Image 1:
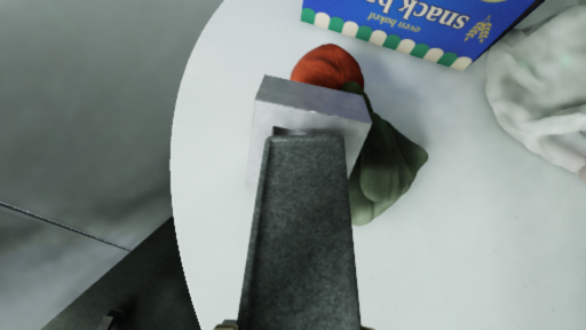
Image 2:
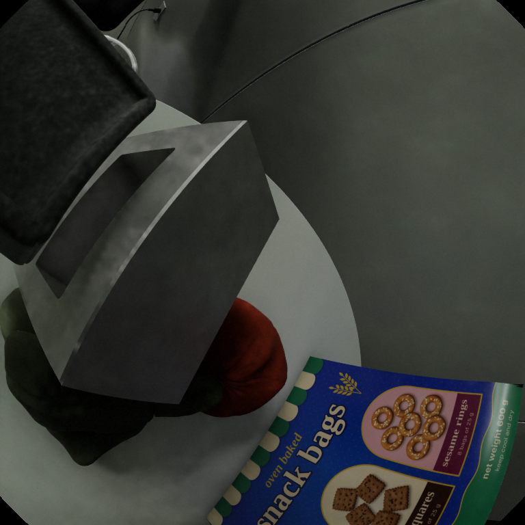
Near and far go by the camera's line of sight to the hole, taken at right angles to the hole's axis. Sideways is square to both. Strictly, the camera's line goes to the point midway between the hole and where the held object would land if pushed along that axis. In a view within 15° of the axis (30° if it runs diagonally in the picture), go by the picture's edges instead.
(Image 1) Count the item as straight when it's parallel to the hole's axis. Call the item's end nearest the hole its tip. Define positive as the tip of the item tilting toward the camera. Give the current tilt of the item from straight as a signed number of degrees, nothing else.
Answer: 14

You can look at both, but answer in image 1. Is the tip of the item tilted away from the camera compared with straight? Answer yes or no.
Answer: no

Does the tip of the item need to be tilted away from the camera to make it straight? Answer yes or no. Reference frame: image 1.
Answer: yes

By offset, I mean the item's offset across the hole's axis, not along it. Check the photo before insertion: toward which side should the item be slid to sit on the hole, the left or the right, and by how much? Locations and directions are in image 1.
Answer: The left, 0.7 mm

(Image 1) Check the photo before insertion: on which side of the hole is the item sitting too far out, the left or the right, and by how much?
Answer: The right, 0.7 mm

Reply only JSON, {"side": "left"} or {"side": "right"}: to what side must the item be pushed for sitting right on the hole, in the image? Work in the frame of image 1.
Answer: {"side": "left"}

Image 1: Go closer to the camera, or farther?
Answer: Farther.

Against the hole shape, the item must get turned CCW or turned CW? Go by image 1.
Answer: CW

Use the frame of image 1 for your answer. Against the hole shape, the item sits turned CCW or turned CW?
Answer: CCW

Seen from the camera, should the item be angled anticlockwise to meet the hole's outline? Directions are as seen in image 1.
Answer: No
